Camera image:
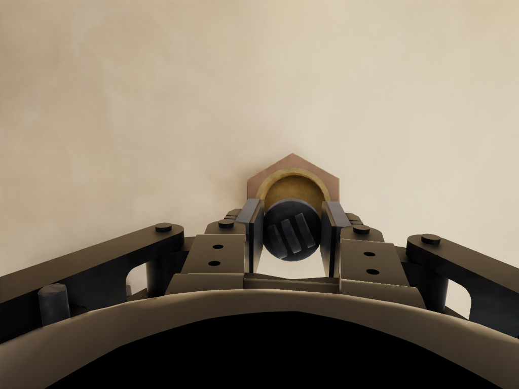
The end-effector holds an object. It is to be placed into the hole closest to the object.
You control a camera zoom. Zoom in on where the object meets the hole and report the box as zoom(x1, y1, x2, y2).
zoom(180, 140, 380, 340)
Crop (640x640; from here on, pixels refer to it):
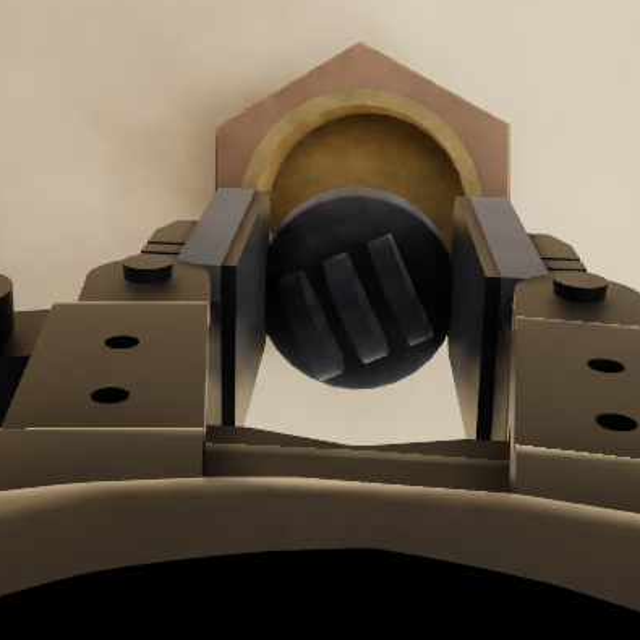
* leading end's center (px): (356, 279)
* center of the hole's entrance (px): (358, 210)
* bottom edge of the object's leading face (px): (357, 370)
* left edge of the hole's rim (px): (253, 210)
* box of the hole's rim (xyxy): [255, 105, 465, 316]
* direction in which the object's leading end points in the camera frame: [0.10, -0.17, 0.98]
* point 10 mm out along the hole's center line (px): (351, 209)

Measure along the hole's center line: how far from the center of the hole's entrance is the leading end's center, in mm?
Can't tell exactly when looking along the axis: probably 0 to 10 mm. A look from the side would help.
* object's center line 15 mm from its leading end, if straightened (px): (345, 284)
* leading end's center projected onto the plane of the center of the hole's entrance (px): (359, 278)

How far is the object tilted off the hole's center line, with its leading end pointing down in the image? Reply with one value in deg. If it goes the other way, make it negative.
-12.4

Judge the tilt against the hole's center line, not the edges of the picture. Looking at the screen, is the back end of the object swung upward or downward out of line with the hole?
downward

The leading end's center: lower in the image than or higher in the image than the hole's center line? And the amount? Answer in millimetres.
9.8 mm lower

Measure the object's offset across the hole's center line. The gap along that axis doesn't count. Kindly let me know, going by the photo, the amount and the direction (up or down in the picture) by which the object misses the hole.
Down, 9.8 mm

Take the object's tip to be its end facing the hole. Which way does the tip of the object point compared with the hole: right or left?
Left
